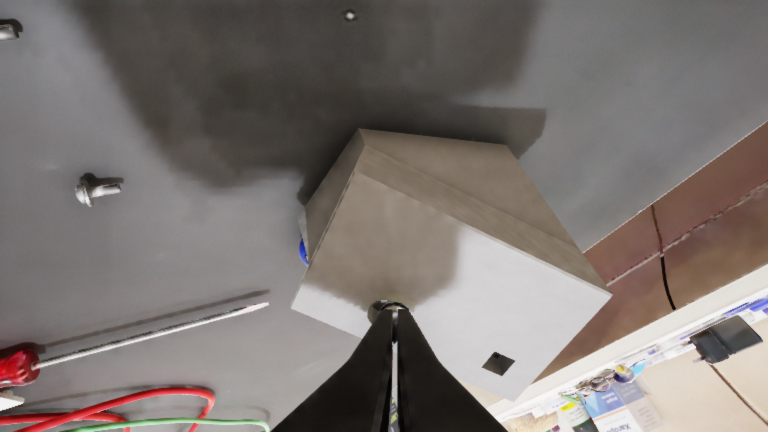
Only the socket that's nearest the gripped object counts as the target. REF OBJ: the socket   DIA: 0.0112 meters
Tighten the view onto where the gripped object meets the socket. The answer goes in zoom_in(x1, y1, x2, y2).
zoom_in(340, 240, 460, 360)
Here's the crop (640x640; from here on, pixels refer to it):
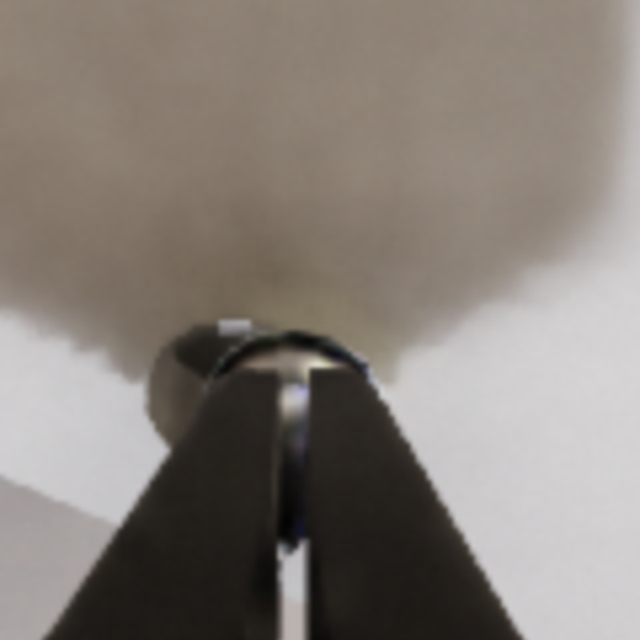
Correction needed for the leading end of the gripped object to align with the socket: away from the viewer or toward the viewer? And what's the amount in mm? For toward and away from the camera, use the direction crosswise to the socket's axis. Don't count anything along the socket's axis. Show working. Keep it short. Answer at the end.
Leading end at [295, 391], socket at [239, 399]
Gap along the axis ≈ 1.9 mm
Pushed straight in, it lands at [297, 370]
Its miss has a component of 35.1 px toward the viewer
Scale that way ≈ 14.09 px/mm
Offset = 35.1 / 14.09 = 2.5 mm
Final answer: 2.5 mm away
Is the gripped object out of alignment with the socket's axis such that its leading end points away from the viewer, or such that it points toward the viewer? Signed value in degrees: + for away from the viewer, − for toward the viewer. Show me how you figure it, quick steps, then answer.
Leading end at [295, 391]
10 mm back along its center line: [285, 512]
If it were straight, that would be at [286, 516]
The difference has a component of 3.3 px toward the viewer
At about 15.06 px/mm, that's 3.3 / 15.06 = 0.2 mm
Its back end leans asin(0.2 / 10) = 1° that way, so its leading end points away from the viewer
Final answer: +1
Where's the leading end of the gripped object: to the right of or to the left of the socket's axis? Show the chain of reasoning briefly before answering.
Leading end at [295, 391], socket at [239, 399]
Gap along the axis ≈ 1.9 mm
Pushed straight in, it lands at [297, 370]
Its miss has a component of 54.7 px to the right
Scale that way ≈ 17.58 px/mm
Offset = 54.7 / 17.58 = 3.1 mm
Final answer: right
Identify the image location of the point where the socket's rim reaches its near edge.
[245, 320]
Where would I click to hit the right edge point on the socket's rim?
[336, 409]
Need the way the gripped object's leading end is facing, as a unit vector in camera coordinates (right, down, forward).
[0.08, -0.40, 0.91]
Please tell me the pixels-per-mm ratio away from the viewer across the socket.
14.0
